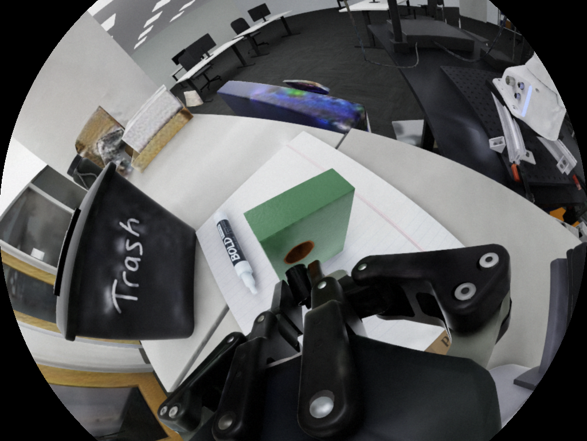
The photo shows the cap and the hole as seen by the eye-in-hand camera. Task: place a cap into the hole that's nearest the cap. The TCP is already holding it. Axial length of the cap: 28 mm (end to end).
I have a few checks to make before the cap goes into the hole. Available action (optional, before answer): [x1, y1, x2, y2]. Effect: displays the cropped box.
[230, 210, 330, 310]
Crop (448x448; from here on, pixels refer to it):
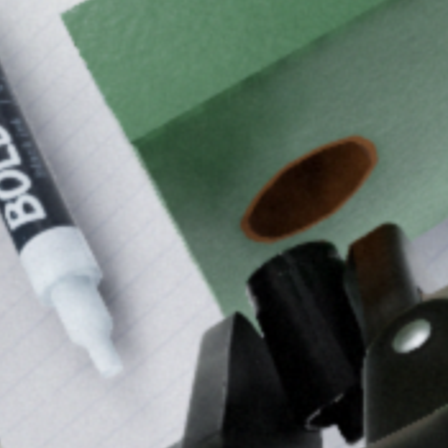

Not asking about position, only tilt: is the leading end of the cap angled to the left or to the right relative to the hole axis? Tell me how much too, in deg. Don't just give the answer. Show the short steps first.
Leading end at [290, 267]
20 mm back along its center line: [351, 384]
If it were straight, that would be at [363, 377]
The difference has a component of 13.5 px to the left
At about 7.16 px/mm, that's 13.5 / 7.16 = 1.9 mm
Its tail end leans asin(1.9 / 20) = 5° that way, so its leading end points to the right
So: 5° right
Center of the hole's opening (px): [311, 192]
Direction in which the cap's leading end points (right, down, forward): [-0.42, -0.71, 0.56]
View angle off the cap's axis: 69°
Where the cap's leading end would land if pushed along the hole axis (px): [261, 223]
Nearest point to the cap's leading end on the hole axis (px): [341, 235]
